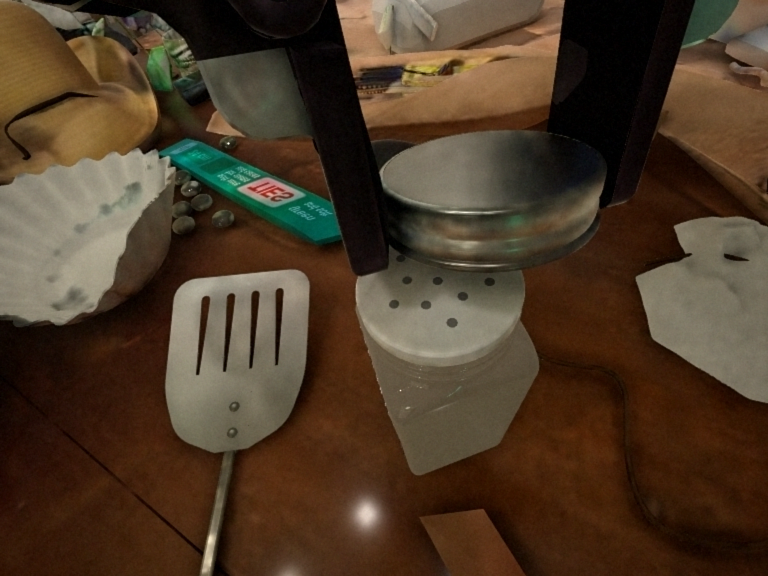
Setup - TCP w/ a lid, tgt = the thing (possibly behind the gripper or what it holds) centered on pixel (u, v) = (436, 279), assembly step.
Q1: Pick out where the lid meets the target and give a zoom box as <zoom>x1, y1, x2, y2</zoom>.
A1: <zoom>250, 40, 690, 480</zoom>
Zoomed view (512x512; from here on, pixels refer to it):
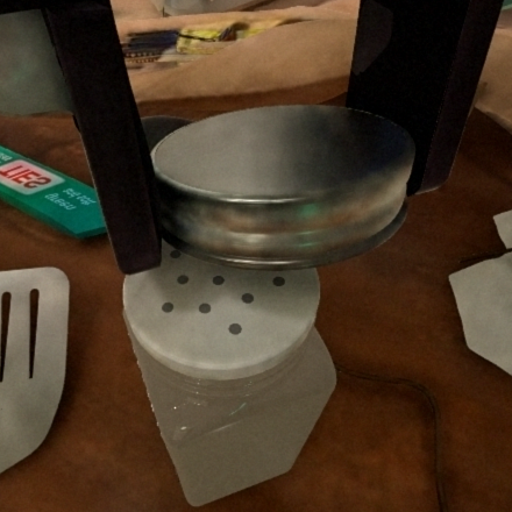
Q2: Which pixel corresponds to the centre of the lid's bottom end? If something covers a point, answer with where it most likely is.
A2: (269, 201)
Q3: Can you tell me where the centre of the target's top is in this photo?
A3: (217, 278)
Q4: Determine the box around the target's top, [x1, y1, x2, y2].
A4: [121, 212, 320, 365]
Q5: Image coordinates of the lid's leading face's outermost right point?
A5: (402, 195)
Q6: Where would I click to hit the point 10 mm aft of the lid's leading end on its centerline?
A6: (270, 148)
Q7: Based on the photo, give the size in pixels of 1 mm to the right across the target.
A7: 5.1
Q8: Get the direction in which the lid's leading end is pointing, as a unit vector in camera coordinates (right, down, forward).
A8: [0.15, 0.78, 0.61]
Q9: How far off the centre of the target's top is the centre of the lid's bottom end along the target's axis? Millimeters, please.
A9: 11 mm
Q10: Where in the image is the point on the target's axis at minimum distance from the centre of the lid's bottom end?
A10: (215, 239)
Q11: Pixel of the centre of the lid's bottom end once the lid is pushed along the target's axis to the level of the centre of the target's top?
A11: (264, 242)
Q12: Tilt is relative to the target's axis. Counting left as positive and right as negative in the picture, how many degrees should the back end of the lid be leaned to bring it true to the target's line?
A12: -3°
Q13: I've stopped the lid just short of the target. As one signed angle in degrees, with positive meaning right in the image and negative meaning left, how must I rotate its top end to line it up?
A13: 3°
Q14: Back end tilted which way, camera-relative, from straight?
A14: Away from the camera.
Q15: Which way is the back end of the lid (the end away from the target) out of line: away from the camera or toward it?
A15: Away from the camera
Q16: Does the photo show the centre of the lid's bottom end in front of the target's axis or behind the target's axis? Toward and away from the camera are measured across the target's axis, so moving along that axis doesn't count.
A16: Behind
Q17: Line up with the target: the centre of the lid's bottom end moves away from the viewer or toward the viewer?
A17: Toward
